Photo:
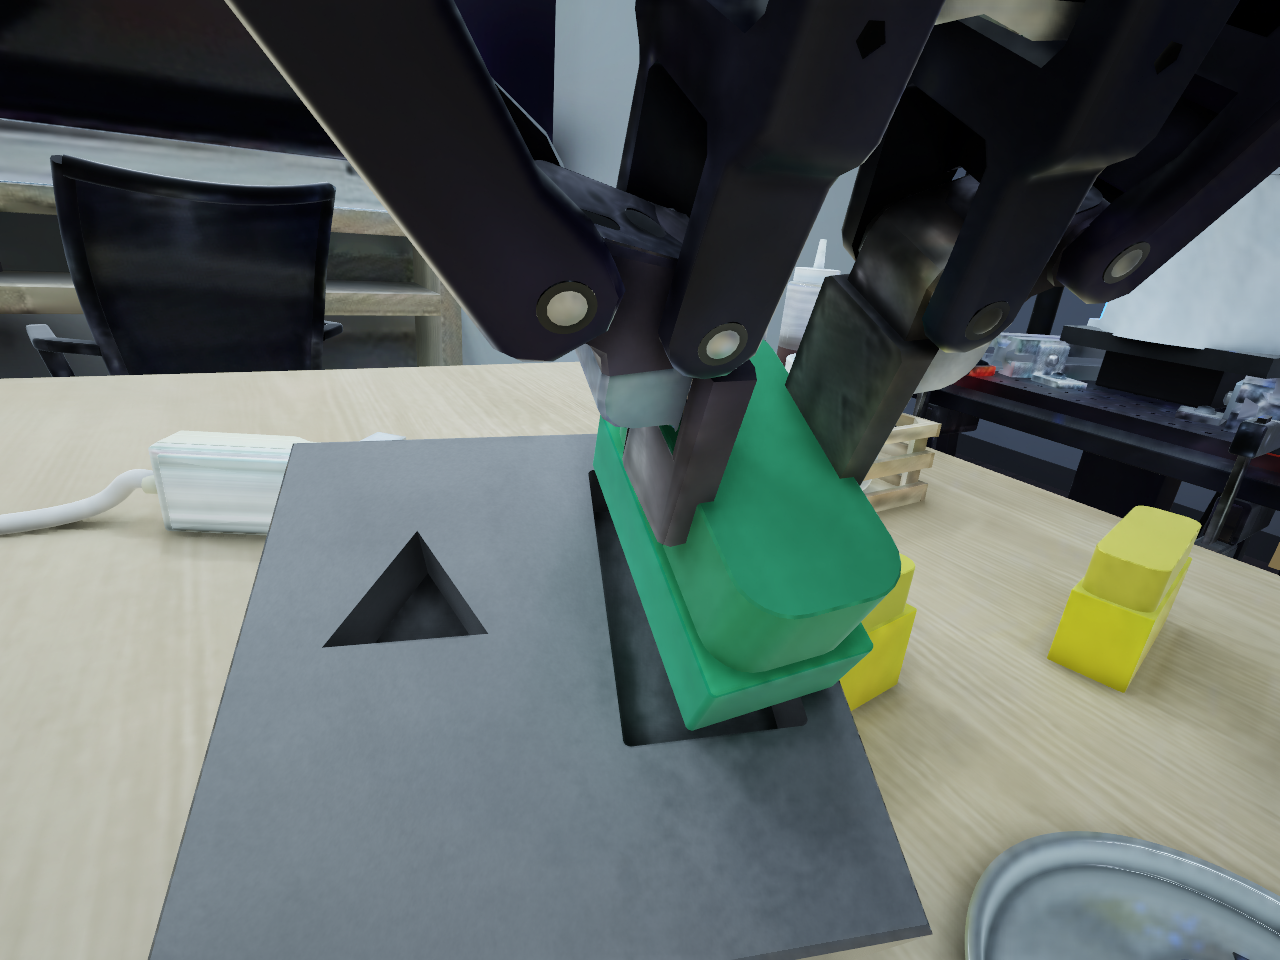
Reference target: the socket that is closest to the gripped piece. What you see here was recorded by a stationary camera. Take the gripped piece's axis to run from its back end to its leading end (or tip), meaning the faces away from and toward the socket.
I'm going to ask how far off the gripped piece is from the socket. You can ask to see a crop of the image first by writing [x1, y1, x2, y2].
[370, 320, 1000, 950]
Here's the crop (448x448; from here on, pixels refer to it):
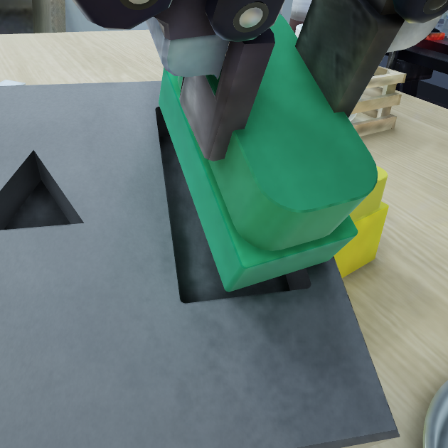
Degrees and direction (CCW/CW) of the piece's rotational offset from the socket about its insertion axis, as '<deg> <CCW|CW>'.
10 CCW
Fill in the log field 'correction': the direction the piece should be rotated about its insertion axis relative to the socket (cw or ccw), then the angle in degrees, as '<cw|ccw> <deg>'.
cw 10
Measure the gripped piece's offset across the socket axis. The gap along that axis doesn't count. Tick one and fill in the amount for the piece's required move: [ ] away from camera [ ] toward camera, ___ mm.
Toward camera, 2.0 mm
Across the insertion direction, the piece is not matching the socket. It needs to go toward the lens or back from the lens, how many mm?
Toward the lens, 2.0 mm.
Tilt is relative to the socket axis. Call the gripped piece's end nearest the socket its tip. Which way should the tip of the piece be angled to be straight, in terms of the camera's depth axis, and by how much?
Toward the camera, 3°
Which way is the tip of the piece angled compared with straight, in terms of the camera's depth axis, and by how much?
Away from the camera, 3°
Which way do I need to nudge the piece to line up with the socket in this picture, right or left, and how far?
Left, 2.8 mm
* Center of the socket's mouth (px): (223, 185)
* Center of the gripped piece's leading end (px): (236, 173)
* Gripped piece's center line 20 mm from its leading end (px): (253, 135)
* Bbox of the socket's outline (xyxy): [154, 102, 312, 303]
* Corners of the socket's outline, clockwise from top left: (154, 106), (253, 102), (312, 288), (180, 303)
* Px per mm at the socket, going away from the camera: 2.7
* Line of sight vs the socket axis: 34°
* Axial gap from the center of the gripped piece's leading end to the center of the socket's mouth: 5.2 mm
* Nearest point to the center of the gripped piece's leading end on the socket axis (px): (226, 175)
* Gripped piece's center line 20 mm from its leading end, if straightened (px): (249, 130)
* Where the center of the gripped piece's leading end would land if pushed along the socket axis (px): (233, 182)
